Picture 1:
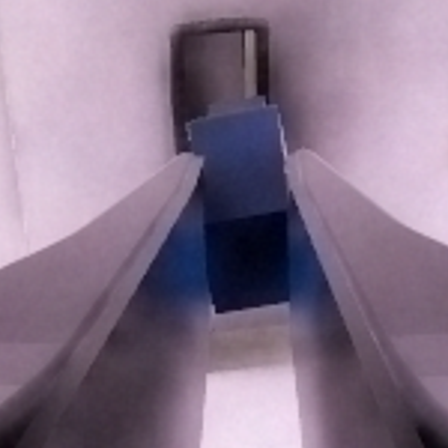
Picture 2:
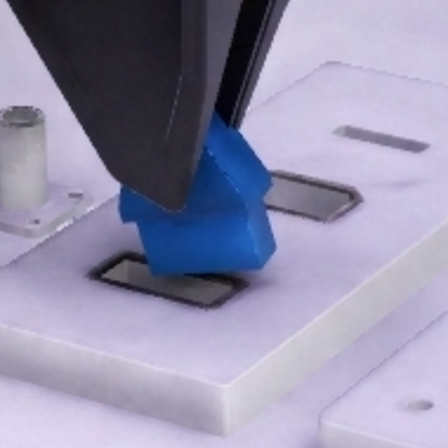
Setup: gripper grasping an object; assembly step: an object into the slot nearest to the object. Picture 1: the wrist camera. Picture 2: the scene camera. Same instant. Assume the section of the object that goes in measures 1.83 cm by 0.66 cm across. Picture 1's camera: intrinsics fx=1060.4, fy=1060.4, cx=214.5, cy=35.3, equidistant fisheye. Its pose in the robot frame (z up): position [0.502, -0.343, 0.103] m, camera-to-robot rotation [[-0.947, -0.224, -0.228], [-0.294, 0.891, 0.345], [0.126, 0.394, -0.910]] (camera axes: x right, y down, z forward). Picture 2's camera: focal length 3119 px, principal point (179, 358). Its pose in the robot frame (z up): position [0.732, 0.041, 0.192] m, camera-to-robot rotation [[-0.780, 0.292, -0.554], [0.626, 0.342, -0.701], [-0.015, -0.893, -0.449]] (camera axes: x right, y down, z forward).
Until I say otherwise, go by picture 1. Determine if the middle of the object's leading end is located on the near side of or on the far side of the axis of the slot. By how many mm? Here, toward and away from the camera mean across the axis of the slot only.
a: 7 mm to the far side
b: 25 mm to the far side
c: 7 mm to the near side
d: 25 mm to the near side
a
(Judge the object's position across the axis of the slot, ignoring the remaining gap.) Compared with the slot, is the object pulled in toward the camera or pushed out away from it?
Pushed out
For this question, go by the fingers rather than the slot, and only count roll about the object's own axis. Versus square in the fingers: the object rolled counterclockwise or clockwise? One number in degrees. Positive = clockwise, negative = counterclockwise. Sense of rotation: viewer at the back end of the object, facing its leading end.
-9
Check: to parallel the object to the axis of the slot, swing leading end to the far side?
no
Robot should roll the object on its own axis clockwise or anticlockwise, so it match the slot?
clockwise
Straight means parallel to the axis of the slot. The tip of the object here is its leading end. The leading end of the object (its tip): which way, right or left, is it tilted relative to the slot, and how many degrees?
Right, 5°
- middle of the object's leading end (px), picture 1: (250, 172)
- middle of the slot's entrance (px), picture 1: (221, 110)
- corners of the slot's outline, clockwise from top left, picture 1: (181, 35), (255, 29), (259, 180), (190, 187)
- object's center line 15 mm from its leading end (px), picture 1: (251, 220)
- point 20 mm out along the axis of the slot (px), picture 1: (247, 200)
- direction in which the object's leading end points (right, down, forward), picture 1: [0.03, -0.21, 0.98]
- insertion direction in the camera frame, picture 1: [-0.13, -0.39, 0.91]
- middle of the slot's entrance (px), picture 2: (166, 279)
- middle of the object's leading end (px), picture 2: (214, 261)
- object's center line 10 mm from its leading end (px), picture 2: (196, 202)
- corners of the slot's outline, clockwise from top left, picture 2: (94, 275), (124, 255), (238, 283), (209, 305)
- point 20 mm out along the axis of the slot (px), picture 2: (164, 156)
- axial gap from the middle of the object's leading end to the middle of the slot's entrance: 3 mm
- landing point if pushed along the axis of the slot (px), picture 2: (214, 282)
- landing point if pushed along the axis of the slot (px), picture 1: (245, 158)
